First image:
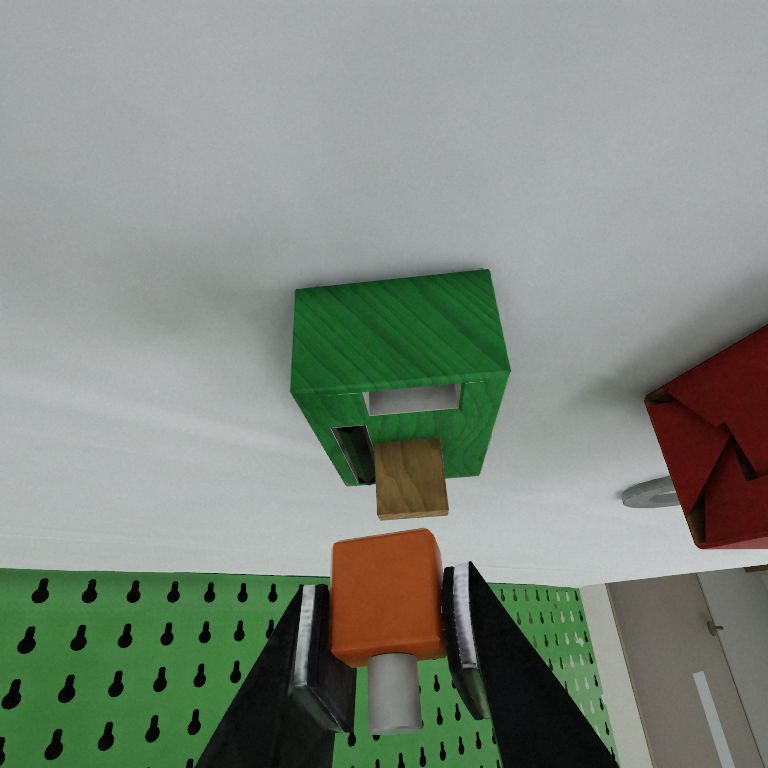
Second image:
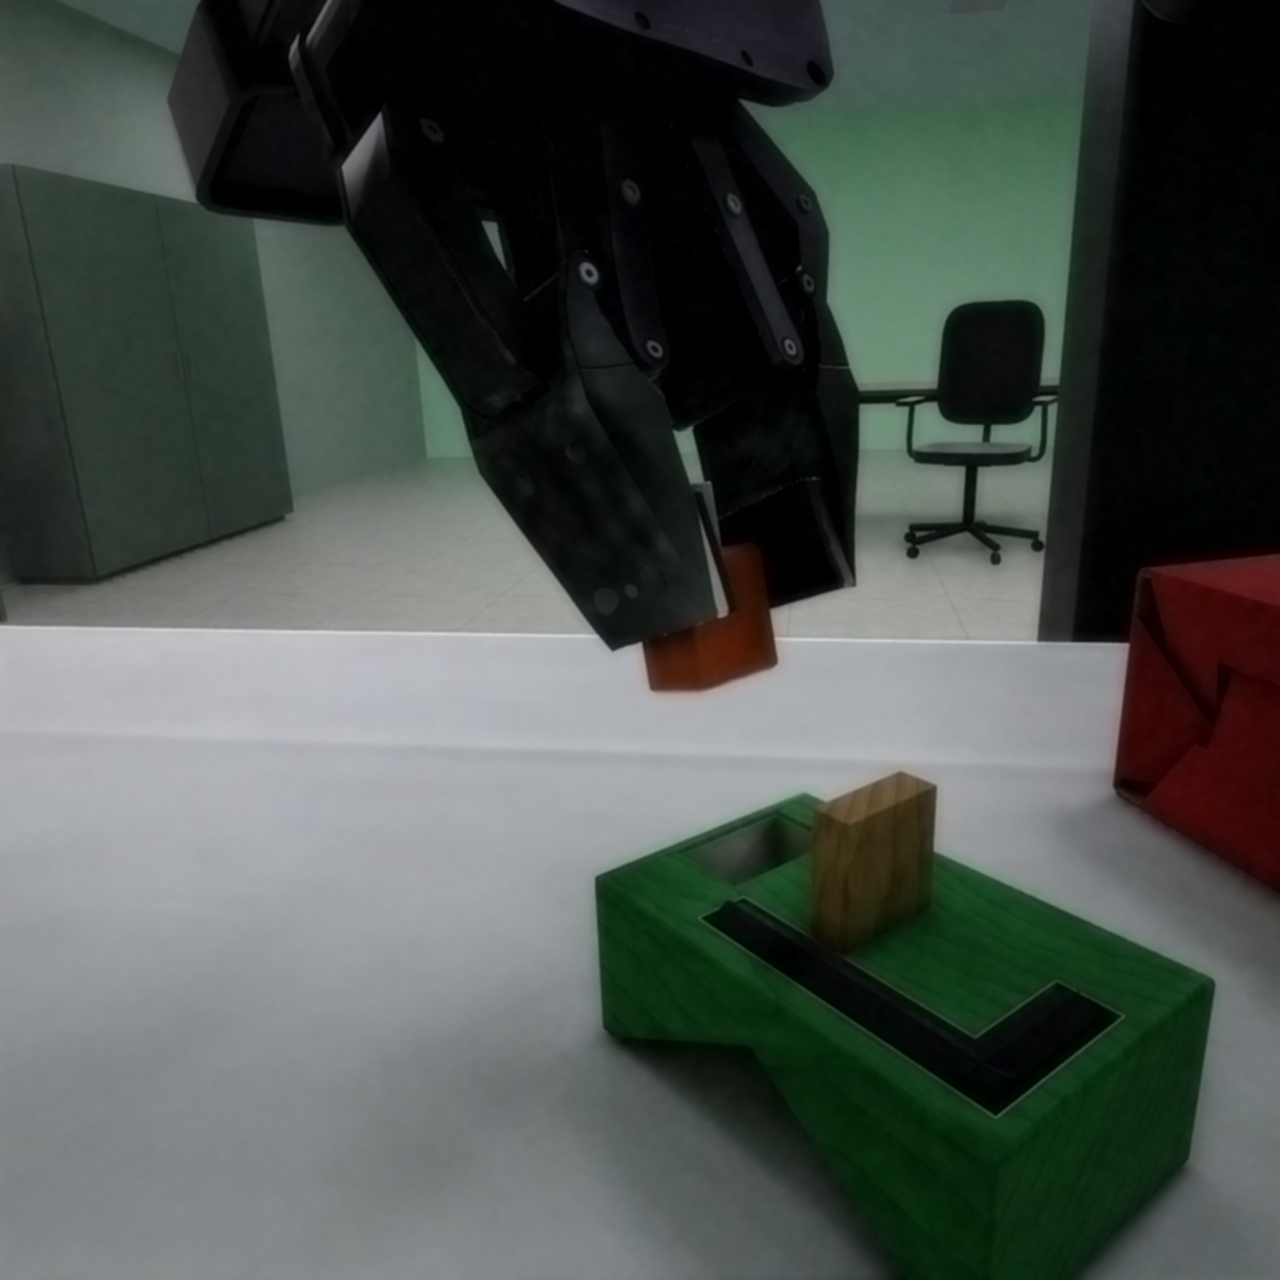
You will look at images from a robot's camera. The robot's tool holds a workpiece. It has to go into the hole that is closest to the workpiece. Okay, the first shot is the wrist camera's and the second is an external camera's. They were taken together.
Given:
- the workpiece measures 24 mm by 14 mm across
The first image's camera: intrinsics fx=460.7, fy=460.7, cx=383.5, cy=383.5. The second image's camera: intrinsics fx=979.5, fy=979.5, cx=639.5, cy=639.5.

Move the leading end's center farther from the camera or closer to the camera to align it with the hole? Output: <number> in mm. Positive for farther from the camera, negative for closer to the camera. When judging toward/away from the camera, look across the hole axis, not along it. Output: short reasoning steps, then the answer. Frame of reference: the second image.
The second image: leading end at x=715, y=681, hole at x=756, y=845
The first image: leading end at x=386, y=542, hole at x=412, y=402
Let g be the gap along the axis, d the offset away from the second image's camera, and s the offset to the right in the second image
s ≈ -7.4 mm
In the second image it looks 29.2 mm out along the axis: 0.88 g + 0.48 d + 0.01 s = 29.2
In the first image it looks 32.5 mm out along the axis: 0.9 g - 0.33 d + 0.29 s = 32.5
Solving: g = 36.4 mm, d = -5.7 mm
Answer: 5.7

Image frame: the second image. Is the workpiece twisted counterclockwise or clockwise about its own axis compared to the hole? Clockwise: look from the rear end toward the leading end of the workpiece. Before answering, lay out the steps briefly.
Across its leading end, its midline runs from x=690, y=682 to x=742, y=681
Matched to the hole, that would run from x=694, y=681 to x=739, y=682
So it's rolled about 8° counterclockwise
Answer: Counterclockwise

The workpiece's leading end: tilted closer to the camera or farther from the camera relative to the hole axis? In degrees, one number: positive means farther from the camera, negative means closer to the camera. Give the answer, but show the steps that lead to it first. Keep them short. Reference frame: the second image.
Leading end at x=715, y=681
10 mm back along its center line: x=707, y=628
If it were straight, that would be at x=715, y=629
The difference has a component of 2.9 px farther from the camera
At about 1.55 px/mm, that's 2.9 / 1.55 = 1.9 mm
Its rear end leans asin(1.9 / 10) = 11° that way, so its leading end points closer to the camera
Answer: -11

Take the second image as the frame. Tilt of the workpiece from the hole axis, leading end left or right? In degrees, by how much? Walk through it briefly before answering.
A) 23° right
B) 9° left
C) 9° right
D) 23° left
Leading end at x=715, y=681
10 mm back along its center line: x=707, y=628
If it were straight, that would be at x=715, y=629
The difference has a component of 8.3 px left
At about 5.53 px/mm, that's 8.3 / 5.53 = 1.5 mm
Its rear end leans asin(1.5 / 10) = 9° that way, so its leading end points right
Answer: C
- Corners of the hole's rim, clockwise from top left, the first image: x=360, y=393, x=463, y=383, x=459, y=410, x=368, y=419
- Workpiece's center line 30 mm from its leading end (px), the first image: x=393, y=693
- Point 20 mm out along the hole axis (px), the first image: x=419, y=473
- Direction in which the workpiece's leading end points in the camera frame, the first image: [-0.04, -0.74, 0.67]
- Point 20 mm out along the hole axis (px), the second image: x=756, y=752
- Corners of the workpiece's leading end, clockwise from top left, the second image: x=647, y=696, x=730, y=670, x=782, y=668, x=699, y=695
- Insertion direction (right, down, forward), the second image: [0.04, 0.96, 0.29]
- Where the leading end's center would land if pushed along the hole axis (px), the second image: x=718, y=859
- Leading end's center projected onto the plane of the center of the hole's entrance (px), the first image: x=378, y=404
